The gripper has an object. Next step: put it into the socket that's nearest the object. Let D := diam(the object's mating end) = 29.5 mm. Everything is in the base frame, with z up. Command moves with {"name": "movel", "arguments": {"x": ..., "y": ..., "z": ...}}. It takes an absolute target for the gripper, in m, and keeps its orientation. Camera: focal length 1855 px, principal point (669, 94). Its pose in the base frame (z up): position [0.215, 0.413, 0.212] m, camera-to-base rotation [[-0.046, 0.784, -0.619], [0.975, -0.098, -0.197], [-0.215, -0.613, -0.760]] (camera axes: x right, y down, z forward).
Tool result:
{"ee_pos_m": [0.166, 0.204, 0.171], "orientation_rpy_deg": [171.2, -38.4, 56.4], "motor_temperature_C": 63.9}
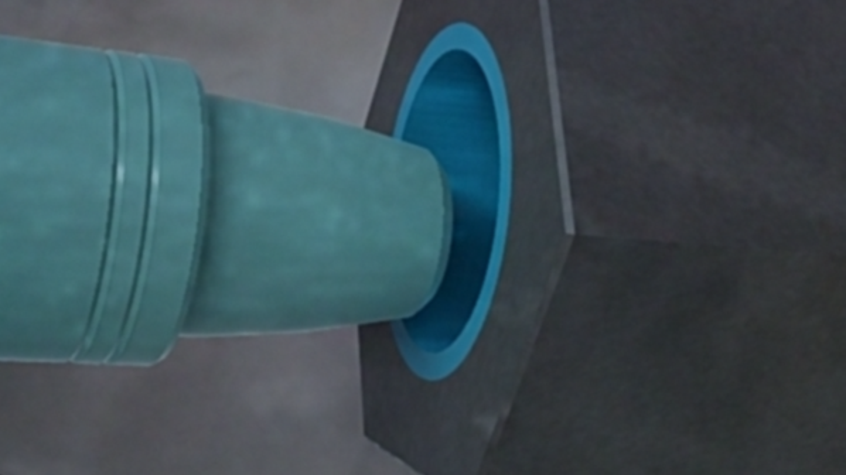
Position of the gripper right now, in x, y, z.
[0.166, 0.204, 0.171]
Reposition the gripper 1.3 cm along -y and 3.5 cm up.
{"name": "movel", "arguments": {"x": 0.166, "y": 0.191, "z": 0.206}}
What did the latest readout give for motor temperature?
63.9 C
